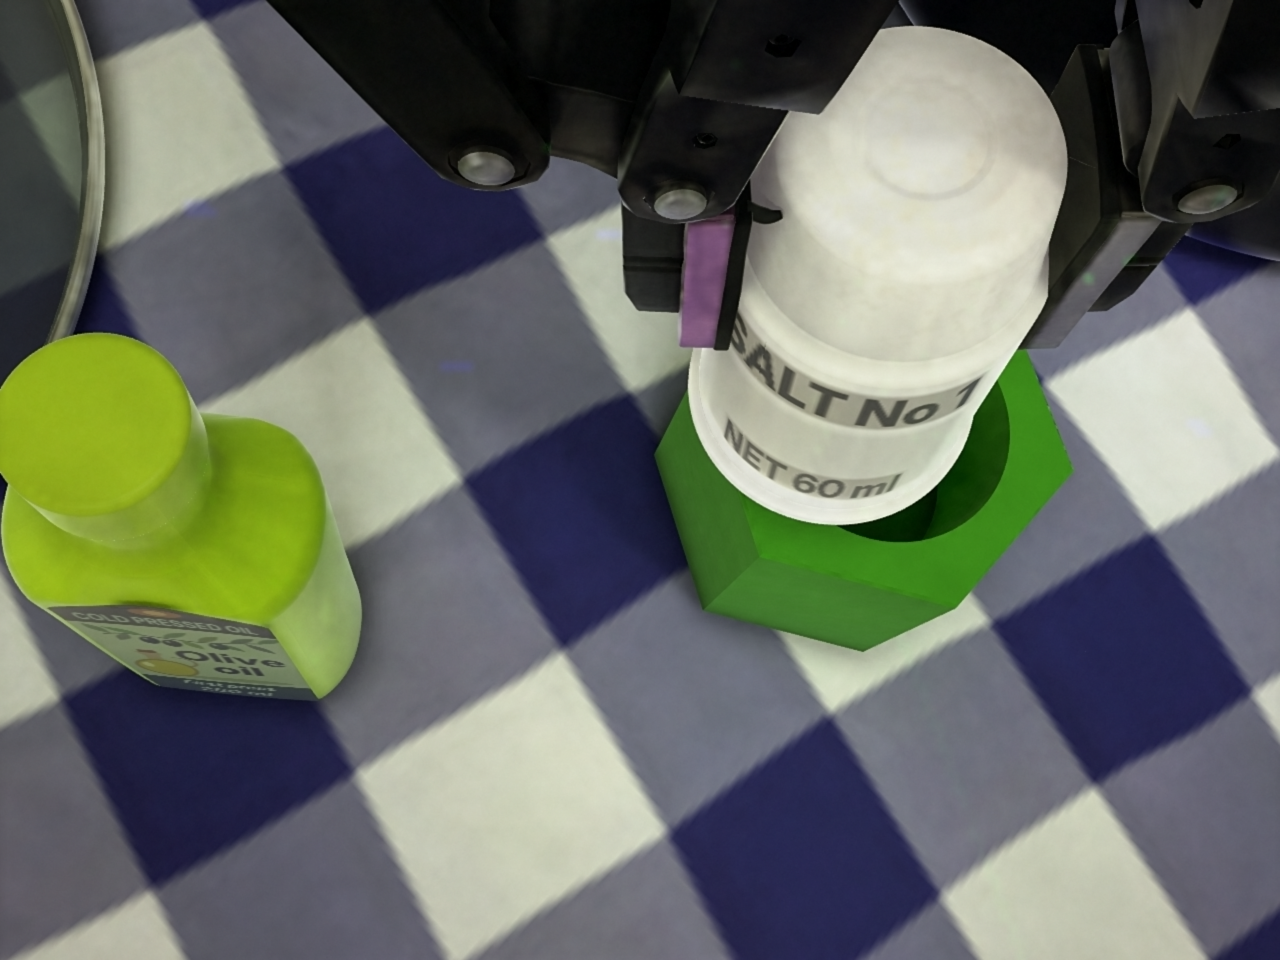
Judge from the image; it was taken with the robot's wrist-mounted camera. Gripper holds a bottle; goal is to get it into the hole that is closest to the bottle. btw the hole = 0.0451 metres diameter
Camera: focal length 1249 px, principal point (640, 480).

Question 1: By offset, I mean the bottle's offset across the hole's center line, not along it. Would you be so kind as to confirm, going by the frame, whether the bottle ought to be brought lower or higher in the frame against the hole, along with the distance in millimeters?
Higher, 4.2 mm
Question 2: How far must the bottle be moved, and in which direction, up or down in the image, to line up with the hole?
4.2 mm up
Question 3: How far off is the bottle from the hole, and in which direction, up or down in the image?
4.2 mm down
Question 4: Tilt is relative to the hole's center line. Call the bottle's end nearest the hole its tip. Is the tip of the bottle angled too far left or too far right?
Too far right
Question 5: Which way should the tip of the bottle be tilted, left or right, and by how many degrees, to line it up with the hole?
Left, 8 degrees
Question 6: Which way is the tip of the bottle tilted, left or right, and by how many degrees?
Right, 8 degrees
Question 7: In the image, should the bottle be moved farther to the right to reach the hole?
Yes
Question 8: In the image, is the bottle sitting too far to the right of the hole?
No
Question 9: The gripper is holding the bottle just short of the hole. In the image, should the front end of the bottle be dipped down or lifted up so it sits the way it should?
up
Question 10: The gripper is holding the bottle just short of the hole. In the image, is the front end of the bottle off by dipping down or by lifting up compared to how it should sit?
down
